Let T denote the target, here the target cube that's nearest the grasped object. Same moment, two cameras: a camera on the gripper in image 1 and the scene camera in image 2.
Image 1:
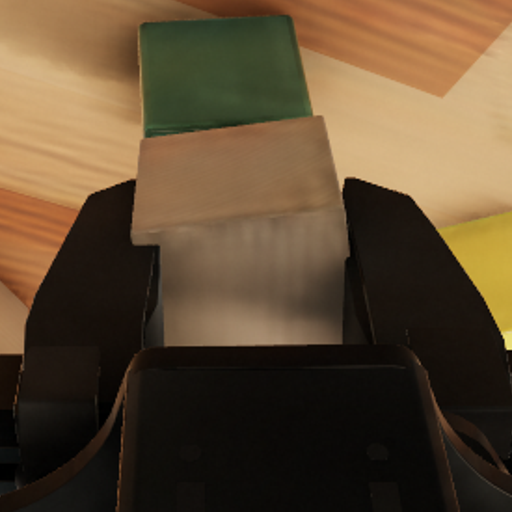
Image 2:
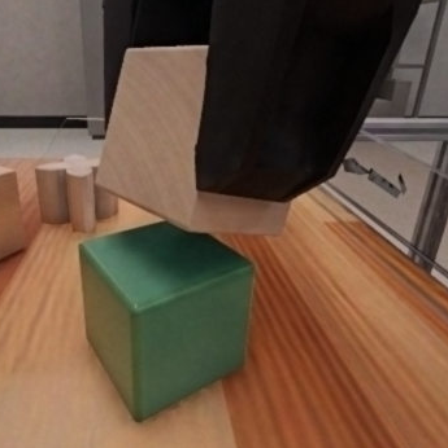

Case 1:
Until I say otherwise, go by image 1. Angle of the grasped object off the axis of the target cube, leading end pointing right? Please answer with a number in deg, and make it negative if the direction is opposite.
2
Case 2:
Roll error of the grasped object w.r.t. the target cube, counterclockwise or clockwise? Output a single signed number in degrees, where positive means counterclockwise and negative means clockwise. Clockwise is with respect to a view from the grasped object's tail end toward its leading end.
8
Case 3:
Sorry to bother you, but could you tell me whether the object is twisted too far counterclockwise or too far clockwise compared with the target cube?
Counterclockwise
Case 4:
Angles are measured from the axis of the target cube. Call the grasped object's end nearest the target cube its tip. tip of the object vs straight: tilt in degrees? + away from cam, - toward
+19°
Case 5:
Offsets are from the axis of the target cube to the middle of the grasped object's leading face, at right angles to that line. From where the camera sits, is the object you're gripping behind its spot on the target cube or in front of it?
In front
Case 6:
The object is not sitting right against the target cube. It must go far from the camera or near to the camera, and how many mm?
Far from the camera, by 4.8 mm.
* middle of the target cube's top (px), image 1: (228, 183)
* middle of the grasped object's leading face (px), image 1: (242, 202)
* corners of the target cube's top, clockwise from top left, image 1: (144, 128), (316, 120), (304, 232), (148, 240)
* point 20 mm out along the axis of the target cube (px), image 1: (240, 275)
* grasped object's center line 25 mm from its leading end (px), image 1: (248, 287)
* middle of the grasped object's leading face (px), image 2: (186, 211)
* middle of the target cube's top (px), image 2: (162, 251)
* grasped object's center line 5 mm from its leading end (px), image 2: (192, 189)
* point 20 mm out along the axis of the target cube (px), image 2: (163, 162)
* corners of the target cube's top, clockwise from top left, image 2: (75, 240), (182, 213), (259, 263), (131, 310)
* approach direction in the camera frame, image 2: [-0.01, 0.93, 0.36]
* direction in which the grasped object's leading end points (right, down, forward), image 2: [-0.25, 0.96, 0.12]
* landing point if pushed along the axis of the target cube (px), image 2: (185, 248)
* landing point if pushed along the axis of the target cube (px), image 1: (237, 163)
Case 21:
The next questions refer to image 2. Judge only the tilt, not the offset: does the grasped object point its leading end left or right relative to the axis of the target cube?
left
